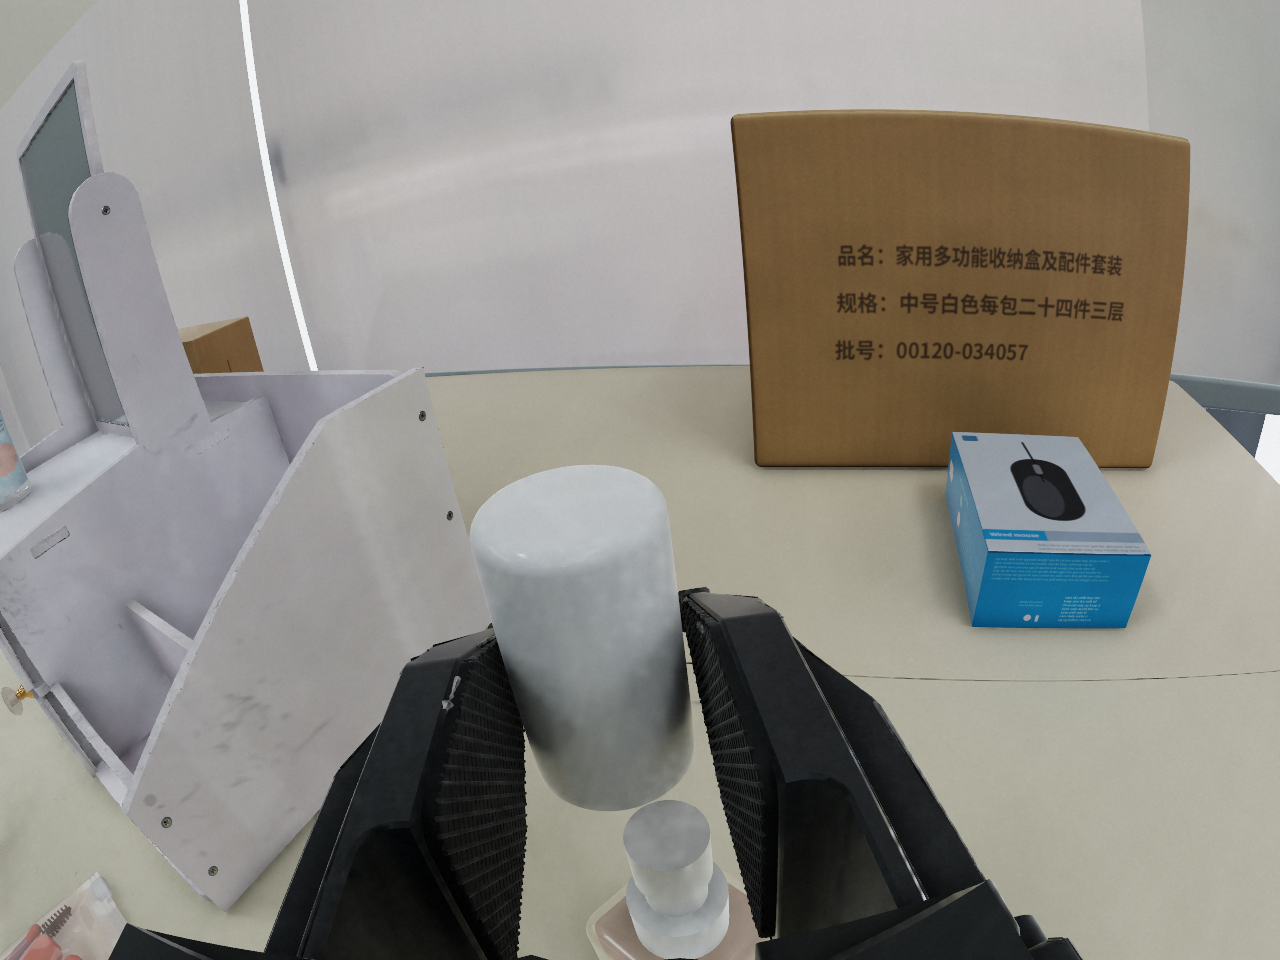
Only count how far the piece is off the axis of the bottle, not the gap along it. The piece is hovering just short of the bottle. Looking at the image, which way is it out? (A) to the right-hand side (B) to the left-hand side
B
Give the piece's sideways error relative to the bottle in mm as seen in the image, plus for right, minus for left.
-5.1 mm
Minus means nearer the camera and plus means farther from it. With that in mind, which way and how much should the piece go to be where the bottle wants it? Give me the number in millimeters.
-5.7 mm
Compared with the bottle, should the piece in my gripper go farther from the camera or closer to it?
It should go closer to the camera.
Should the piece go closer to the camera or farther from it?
Closer
